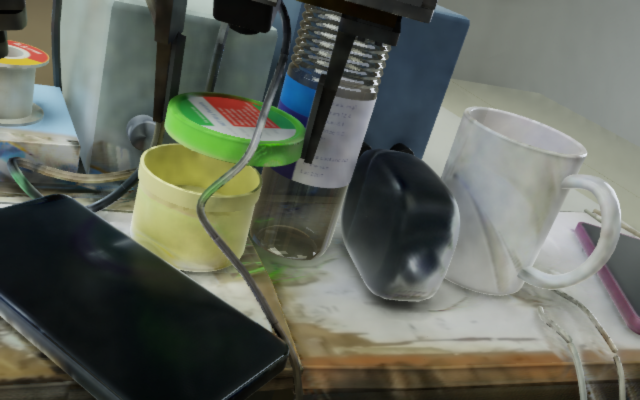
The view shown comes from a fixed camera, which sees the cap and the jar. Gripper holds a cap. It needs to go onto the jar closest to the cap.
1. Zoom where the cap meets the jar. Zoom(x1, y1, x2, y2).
zoom(80, 0, 410, 330)
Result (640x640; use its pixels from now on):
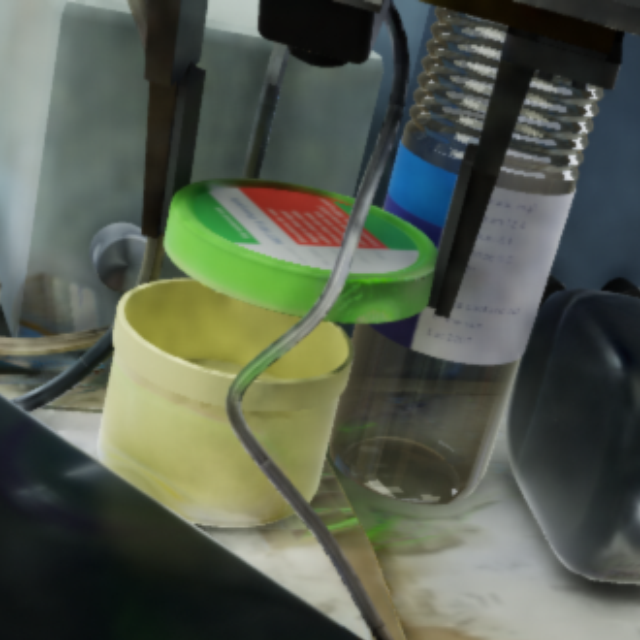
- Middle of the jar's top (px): (238, 326)
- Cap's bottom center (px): (300, 266)
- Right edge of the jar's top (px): (354, 352)
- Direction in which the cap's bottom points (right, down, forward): [-0.25, 0.88, 0.40]
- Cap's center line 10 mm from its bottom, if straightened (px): (308, 231)
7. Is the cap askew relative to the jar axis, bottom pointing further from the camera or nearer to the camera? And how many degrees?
0°
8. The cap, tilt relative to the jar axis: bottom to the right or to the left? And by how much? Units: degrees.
1° right
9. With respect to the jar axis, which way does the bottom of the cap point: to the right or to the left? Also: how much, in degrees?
1° right
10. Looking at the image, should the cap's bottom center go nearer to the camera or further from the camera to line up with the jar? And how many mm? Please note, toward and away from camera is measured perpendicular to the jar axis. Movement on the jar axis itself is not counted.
5.1 mm further
